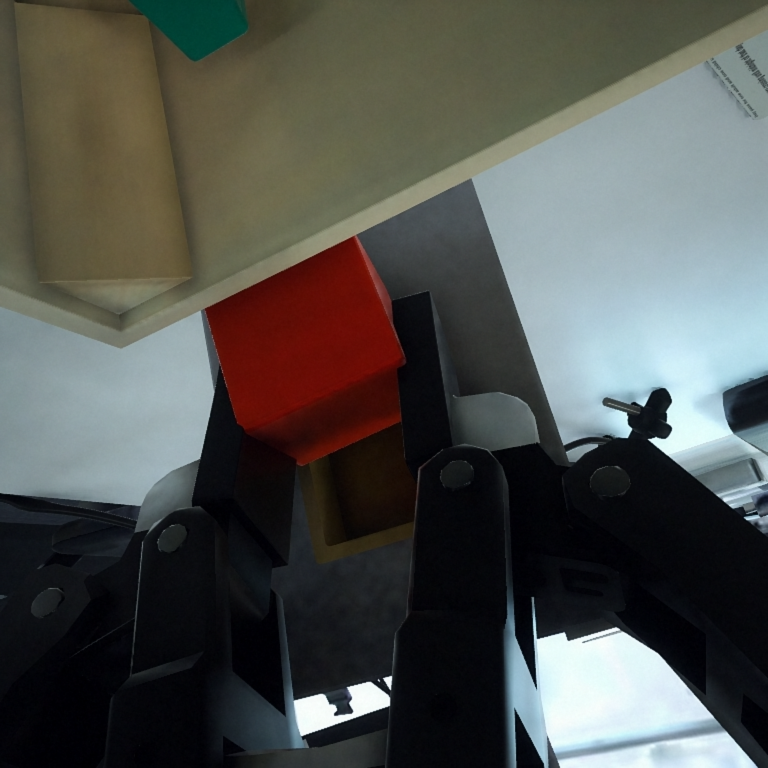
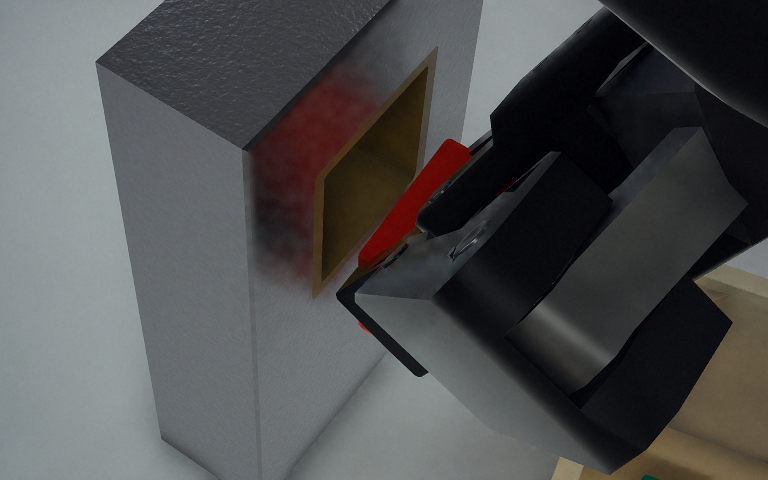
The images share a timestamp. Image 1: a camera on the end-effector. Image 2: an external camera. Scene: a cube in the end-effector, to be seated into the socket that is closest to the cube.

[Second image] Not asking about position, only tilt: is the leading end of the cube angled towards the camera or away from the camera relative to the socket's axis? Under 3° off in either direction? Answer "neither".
neither
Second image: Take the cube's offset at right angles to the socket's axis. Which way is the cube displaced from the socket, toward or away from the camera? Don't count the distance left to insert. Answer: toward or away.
away
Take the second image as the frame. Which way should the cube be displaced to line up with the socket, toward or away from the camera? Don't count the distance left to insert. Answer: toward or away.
toward
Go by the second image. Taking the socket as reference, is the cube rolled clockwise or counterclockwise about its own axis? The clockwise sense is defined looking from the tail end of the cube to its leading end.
counterclockwise
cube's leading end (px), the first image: (343, 373)
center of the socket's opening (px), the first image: (380, 449)
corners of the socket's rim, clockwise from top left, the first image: (295, 399), (432, 357), (475, 505), (326, 547)
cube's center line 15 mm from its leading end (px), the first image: (319, 345)
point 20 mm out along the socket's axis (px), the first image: (354, 425)
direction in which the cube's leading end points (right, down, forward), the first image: [0.25, 0.32, 0.91]
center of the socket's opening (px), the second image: (373, 176)
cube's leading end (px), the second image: (400, 233)
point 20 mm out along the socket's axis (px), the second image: (468, 231)
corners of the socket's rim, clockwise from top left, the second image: (428, 64), (415, 176), (321, 283), (324, 176)
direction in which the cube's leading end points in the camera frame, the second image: [-0.83, -0.50, 0.25]
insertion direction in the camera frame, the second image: [-0.82, -0.49, 0.29]
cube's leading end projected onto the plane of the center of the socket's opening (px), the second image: (377, 220)
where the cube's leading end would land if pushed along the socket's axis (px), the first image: (350, 380)
